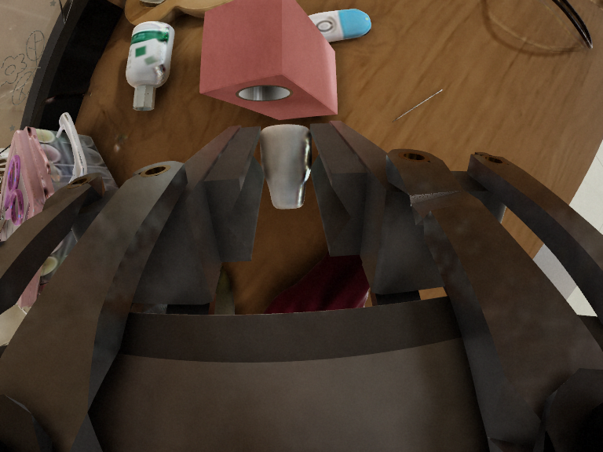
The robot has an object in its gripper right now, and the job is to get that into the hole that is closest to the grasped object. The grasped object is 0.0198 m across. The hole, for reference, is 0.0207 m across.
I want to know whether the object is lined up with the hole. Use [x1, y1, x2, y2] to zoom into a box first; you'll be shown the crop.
[130, 0, 370, 240]
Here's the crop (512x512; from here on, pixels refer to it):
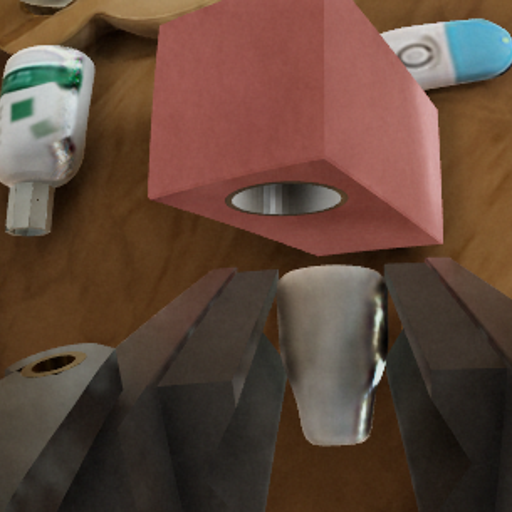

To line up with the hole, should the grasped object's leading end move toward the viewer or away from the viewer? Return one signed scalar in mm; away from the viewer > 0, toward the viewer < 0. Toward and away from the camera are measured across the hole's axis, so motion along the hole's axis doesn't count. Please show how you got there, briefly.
Leading end at (331, 276), hole at (286, 200)
Gap along the axis ≈ 16.5 mm
Pushed straight in, it lands at (329, 189)
Its miss has a component of 9.8 px toward the viewer
Scale that way ≈ 1.57 px/mm
Offset = 9.8 / 1.57 = 6.2 mm
Final answer: +6.2

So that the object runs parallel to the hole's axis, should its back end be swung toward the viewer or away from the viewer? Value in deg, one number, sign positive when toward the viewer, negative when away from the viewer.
-4

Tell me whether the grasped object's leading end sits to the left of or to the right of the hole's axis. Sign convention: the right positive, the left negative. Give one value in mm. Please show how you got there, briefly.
Leading end at (331, 276), hole at (286, 200)
Gap along the axis ≈ 16.5 mm
Pushed straight in, it lands at (329, 189)
Its miss has a component of 43.4 px to the right
Scale that way ≈ 5.41 px/mm
Offset = 43.4 / 5.41 = 8.0 mm
Final answer: +8.0

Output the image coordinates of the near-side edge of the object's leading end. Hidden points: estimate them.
(333, 262)

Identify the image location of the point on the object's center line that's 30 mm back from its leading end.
(335, 443)

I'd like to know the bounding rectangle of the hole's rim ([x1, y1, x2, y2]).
[232, 183, 340, 214]

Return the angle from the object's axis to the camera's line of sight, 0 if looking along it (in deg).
76 degrees

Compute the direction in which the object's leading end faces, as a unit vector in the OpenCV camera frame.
[-0.02, -0.99, -0.10]

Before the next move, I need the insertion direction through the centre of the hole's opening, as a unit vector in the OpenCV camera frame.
[-0.02, -0.99, -0.17]

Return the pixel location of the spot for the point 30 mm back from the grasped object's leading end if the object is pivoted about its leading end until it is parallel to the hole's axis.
(335, 442)
